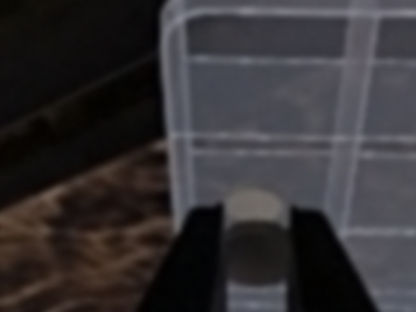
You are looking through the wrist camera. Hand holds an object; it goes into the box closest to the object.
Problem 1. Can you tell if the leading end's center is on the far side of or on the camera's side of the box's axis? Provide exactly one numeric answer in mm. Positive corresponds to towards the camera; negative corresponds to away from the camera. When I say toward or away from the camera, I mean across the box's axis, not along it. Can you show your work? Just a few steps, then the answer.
Leading end at (257, 240), box at (261, 187)
Gap along the axis ≈ 17.3 mm
Pushed straight in, it lands at (257, 153)
Its miss has a component of 33.4 px towards the camera
Scale that way ≈ 3.97 px/mm
Offset = 33.4 / 3.97 = 8.4 mm
Answer: 8.4
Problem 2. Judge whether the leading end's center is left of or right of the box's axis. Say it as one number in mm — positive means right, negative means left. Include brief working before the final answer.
Leading end at (257, 240), box at (261, 187)
Gap along the axis ≈ 17.3 mm
Pushed straight in, it lands at (257, 153)
Its miss has a component of 4.5 px left
Scale that way ≈ 5.85 px/mm
Offset = 4.5 / 5.85 = 0.8 mm
Answer: -0.8
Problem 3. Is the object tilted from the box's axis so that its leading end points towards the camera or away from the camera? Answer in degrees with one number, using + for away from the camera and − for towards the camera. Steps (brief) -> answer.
Leading end at (257, 240)
10 mm back along its center line: (256, 299)
If it were straight, that would be at (256, 302)
The difference has a component of 2.8 px towards the camera
At about 4.15 px/mm, that's 2.8 / 4.15 = 0.7 mm
Its back end leans asin(0.7 / 10) = 4° that way, so its leading end points away from the camera
Answer: 4
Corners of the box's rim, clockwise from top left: (172, 136), (355, 140), (341, 232), (179, 228)
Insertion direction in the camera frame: [0.02, -0.61, 0.79]
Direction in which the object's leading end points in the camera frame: [0.04, -0.55, 0.83]
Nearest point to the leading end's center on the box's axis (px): (262, 274)
